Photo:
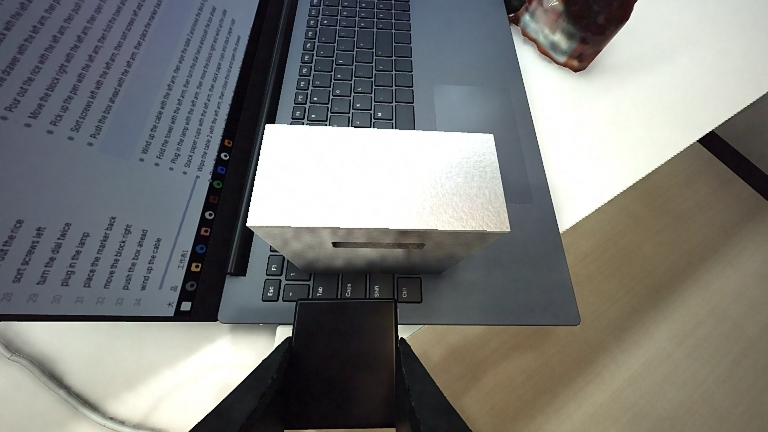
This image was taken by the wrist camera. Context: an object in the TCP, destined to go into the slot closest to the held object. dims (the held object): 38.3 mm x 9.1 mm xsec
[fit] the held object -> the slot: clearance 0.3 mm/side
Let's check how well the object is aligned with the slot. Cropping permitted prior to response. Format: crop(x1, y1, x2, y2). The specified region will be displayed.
crop(180, 152, 460, 432)
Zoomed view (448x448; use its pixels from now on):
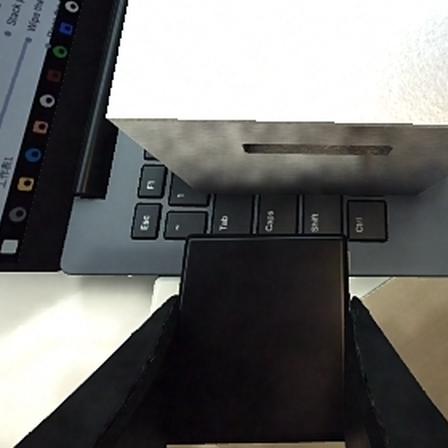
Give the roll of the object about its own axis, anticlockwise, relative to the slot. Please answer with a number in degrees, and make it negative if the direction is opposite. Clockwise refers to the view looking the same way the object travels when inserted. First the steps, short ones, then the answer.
Across its leading end, its midline runs from x=189, y=235 to x=346, y=234
Matched to the slot, that would run from x=188, y=235 to x=346, y=235
So it's rolled about 2° anticlockwise
Answer: +2
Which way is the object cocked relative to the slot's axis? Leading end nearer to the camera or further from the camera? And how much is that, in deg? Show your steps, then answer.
If it were straight, the object would be seen about 86° from end-on
It's seen about 83° from end-on
Its rear end leans 86 - 83 = 3° nearer to the camera, so its leading end points further from the camera
Answer: 3° further
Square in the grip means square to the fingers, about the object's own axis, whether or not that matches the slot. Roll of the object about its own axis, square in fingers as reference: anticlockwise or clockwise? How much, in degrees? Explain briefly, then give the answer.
Across its leading end, its midline runs from x=189, y=235 to x=346, y=234
Square in the fingers, that would run from x=188, y=235 to x=346, y=235
So it's rolled about 1° anticlockwise
Answer: 1° anticlockwise
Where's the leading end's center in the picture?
x=268, y=235
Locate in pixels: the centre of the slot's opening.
x=317, y=149
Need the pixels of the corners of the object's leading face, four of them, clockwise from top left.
x=184, y=232, x=348, y=232, x=345, y=237, x=194, y=237
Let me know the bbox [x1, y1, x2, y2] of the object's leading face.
[184, 232, 348, 237]
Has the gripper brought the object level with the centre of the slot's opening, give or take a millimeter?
No
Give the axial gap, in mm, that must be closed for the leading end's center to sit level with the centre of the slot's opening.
21.6 mm
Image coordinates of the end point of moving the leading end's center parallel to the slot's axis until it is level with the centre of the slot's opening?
x=272, y=148
